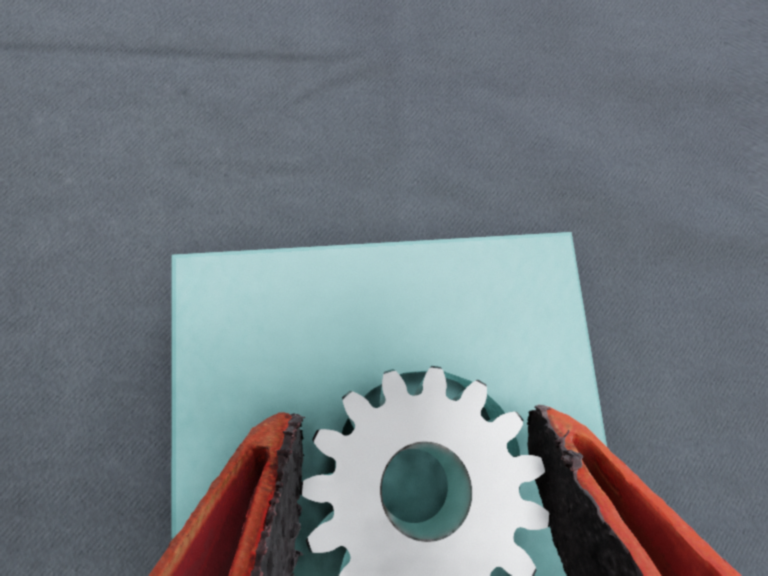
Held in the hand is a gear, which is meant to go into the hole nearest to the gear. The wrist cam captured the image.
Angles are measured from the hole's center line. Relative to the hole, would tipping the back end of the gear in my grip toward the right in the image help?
Yes

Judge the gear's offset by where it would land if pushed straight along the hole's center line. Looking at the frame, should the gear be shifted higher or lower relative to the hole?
Higher

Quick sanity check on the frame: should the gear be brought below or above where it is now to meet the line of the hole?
Above

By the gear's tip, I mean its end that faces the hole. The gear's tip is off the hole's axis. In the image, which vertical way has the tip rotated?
Down

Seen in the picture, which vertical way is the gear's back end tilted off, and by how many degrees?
Up, 9°

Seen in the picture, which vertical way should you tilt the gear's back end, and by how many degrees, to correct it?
Down, 9°

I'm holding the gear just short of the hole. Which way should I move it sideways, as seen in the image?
Right.

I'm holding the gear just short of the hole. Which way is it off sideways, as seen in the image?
Left.

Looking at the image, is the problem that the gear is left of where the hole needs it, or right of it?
It's left of it.
